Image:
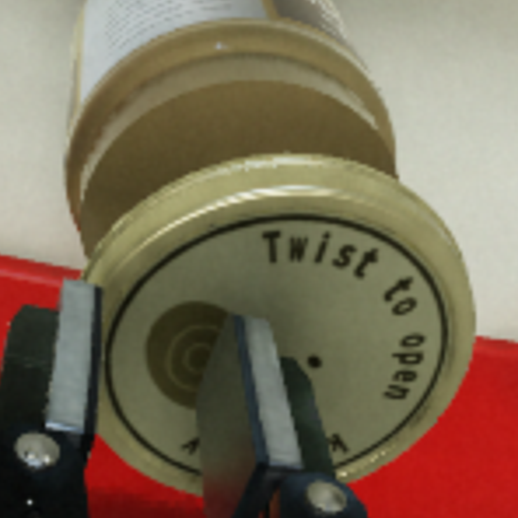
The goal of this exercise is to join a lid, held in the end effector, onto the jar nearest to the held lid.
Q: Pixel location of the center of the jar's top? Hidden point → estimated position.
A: [243, 224]

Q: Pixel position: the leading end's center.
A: [273, 334]

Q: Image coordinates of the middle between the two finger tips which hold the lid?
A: [148, 348]

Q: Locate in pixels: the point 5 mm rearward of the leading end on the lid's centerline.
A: [276, 352]

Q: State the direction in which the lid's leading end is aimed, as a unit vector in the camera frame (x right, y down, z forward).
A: [-0.05, -0.43, 0.90]

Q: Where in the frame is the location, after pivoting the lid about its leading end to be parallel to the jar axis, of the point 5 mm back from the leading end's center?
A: [277, 354]

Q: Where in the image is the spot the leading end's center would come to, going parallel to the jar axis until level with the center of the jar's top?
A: [250, 234]

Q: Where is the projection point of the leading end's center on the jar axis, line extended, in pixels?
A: [264, 325]

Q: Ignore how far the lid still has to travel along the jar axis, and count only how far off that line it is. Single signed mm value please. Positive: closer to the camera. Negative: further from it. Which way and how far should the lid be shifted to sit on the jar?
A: 3

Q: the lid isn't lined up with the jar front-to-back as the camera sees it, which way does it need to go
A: forward, toward the camera

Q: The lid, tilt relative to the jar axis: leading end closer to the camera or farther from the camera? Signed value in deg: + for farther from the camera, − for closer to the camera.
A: 6

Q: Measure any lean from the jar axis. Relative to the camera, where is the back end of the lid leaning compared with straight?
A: Toward the camera
